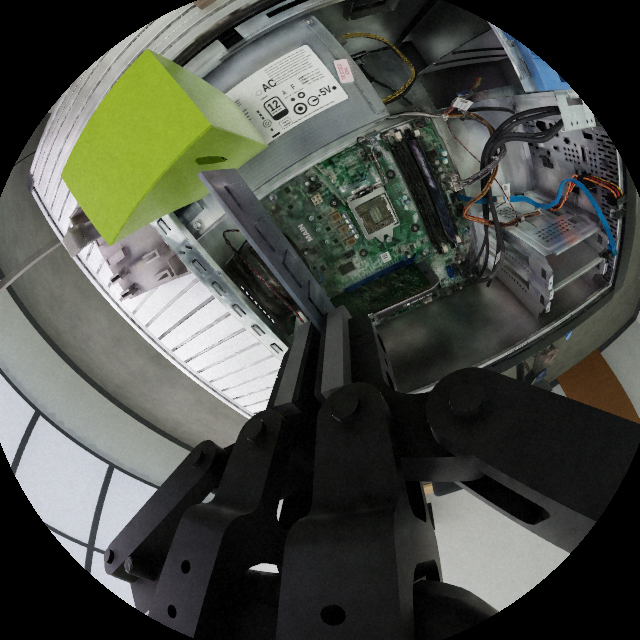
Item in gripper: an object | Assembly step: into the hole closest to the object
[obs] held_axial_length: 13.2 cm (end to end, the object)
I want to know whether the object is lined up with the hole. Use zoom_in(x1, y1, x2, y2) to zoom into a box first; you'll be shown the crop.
zoom_in(80, 30, 370, 320)
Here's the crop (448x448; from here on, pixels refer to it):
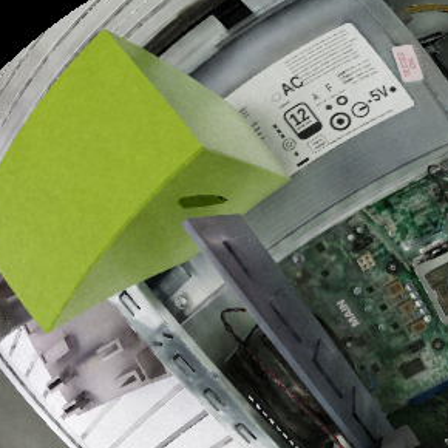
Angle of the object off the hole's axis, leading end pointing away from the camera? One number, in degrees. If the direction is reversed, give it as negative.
0
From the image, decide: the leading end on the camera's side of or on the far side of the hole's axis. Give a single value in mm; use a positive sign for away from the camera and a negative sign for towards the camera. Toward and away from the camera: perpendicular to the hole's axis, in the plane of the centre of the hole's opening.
-17
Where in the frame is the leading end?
[215, 217]
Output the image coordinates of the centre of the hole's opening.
[205, 201]
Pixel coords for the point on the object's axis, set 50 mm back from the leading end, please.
[356, 408]
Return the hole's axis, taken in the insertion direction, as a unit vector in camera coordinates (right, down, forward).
[-0.52, -0.67, -0.53]
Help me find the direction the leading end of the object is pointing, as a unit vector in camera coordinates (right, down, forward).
[-0.51, -0.67, -0.54]
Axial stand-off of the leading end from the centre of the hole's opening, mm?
8 mm
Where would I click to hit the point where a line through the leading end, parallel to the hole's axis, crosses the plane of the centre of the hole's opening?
[190, 186]
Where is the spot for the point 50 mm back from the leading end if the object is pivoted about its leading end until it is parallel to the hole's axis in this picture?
[359, 407]
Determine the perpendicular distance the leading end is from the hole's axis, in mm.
17 mm
